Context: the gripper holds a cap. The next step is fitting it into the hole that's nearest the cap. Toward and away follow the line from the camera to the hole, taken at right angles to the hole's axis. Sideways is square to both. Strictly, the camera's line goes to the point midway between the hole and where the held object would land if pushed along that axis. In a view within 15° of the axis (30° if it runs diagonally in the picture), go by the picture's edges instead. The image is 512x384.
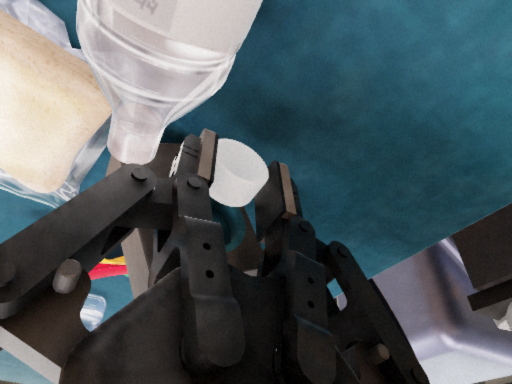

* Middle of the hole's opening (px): (211, 218)
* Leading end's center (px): (224, 185)
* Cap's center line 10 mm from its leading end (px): (233, 171)
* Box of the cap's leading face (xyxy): [196, 163, 250, 208]
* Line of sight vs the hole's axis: 40 deg
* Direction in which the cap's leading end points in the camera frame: [-0.50, 0.66, 0.56]
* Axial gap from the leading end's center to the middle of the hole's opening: 23.7 mm
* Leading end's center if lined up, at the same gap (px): (229, 194)
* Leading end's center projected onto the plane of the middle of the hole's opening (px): (207, 210)

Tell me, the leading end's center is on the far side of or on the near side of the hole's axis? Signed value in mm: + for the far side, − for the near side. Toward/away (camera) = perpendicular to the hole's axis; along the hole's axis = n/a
3.1

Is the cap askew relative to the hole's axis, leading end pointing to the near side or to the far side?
Near side

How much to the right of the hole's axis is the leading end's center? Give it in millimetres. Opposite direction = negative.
-4.5

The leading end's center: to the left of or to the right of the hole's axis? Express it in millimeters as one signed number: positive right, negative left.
-4.5
